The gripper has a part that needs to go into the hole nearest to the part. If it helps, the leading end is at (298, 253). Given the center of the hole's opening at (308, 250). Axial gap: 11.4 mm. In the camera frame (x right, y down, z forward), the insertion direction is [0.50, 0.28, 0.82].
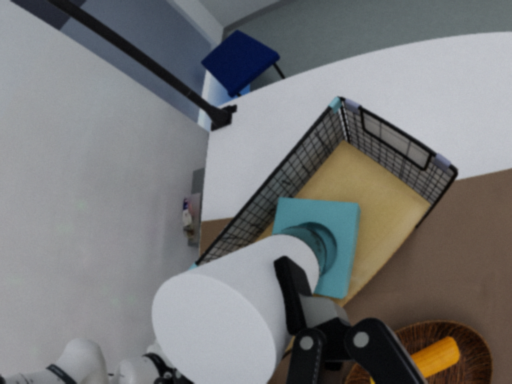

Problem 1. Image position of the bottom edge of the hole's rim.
(303, 278)

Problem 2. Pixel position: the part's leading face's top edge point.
(302, 225)

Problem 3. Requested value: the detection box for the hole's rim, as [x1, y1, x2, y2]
[282, 222, 337, 279]

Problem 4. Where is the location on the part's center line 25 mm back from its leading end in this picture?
(293, 259)

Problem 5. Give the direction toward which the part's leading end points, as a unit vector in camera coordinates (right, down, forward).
[0.36, 0.05, 0.93]

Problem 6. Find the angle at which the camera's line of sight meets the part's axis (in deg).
16

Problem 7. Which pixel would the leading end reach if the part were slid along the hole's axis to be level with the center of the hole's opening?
(302, 254)

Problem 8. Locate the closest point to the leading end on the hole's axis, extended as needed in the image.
(305, 249)

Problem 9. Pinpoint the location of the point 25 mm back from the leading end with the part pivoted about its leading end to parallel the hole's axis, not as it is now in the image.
(289, 252)

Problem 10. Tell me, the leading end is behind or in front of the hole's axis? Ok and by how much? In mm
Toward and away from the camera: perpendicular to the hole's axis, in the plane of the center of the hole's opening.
6.9 mm behind

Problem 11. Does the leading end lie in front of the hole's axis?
No

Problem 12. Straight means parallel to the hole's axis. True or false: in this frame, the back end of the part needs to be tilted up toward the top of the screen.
True

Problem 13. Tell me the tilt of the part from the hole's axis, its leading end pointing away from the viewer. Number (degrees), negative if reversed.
11

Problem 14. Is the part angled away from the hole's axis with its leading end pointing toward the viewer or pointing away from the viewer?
Away
